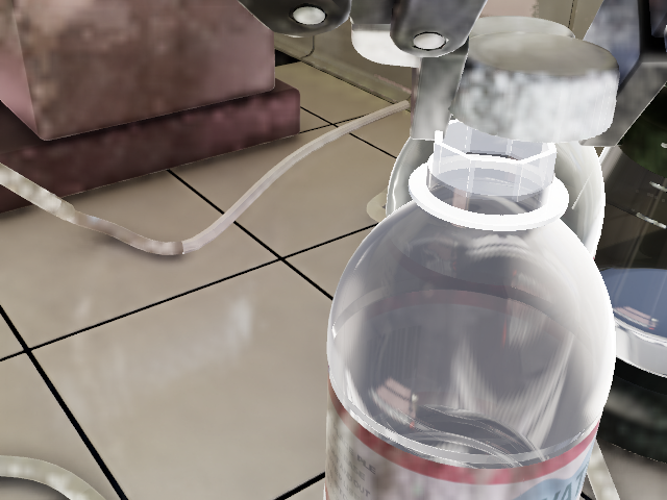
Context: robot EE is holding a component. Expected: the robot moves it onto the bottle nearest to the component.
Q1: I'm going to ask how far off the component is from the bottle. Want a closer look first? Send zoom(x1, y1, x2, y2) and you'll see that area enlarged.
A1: zoom(377, 0, 667, 290)
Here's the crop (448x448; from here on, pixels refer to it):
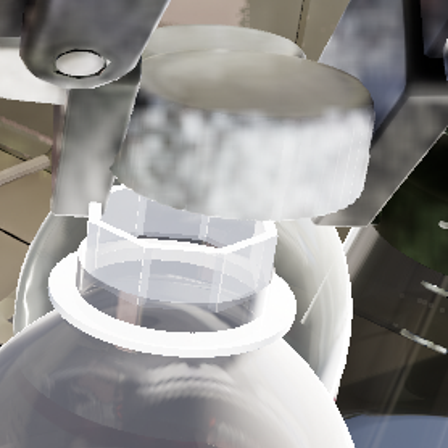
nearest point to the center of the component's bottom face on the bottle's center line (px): (188, 160)

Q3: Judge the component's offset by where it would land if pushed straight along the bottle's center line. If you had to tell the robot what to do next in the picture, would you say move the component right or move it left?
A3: I'd say move it left.

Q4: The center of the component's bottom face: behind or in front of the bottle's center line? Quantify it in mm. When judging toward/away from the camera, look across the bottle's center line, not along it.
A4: 2.8 mm in front

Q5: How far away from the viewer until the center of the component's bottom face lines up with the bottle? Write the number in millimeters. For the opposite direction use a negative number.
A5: +2.8
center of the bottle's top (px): (181, 212)
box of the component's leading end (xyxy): [108, 132, 362, 223]
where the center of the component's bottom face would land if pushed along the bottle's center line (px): (224, 226)
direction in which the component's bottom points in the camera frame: [-0.02, 0.86, 0.51]
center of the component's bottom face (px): (232, 173)
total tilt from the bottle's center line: 0°
